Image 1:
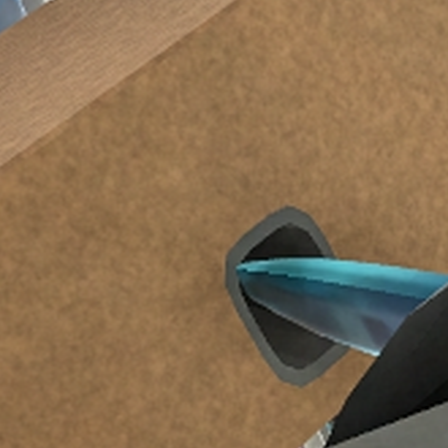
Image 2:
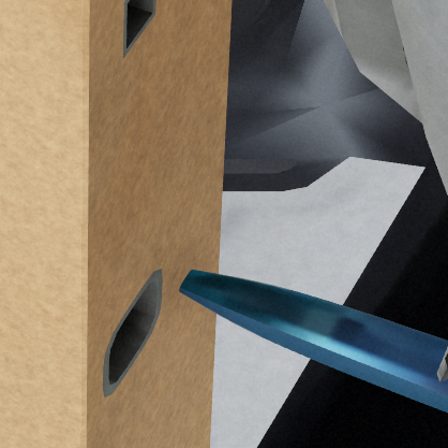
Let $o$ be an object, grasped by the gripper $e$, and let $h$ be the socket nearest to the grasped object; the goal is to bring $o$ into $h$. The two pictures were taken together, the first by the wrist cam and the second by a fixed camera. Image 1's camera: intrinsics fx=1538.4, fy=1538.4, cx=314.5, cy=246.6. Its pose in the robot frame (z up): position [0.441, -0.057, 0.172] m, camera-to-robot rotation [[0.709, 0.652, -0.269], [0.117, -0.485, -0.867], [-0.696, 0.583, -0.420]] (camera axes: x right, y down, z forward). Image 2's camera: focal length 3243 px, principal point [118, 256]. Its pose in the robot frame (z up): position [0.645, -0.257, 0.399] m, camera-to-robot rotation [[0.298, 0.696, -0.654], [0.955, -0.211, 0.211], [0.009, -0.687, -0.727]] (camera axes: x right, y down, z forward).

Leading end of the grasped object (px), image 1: [247, 281]
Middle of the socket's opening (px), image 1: [294, 297]
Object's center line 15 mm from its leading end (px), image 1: [353, 305]
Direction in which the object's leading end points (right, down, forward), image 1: [-0.57, -0.10, 0.81]
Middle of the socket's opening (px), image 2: [132, 332]
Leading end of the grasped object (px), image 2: [185, 280]
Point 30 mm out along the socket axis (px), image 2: [370, 420]
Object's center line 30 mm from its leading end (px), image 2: [424, 367]
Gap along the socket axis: 3.8 mm
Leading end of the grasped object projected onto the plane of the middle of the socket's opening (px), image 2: [156, 269]
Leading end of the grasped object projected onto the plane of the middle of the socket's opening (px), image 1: [224, 276]

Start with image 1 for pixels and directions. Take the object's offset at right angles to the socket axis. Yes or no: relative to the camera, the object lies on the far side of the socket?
No

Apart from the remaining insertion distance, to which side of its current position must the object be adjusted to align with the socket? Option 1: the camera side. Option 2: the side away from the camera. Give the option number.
2

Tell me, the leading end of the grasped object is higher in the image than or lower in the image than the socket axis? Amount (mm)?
Higher, 0.5 mm
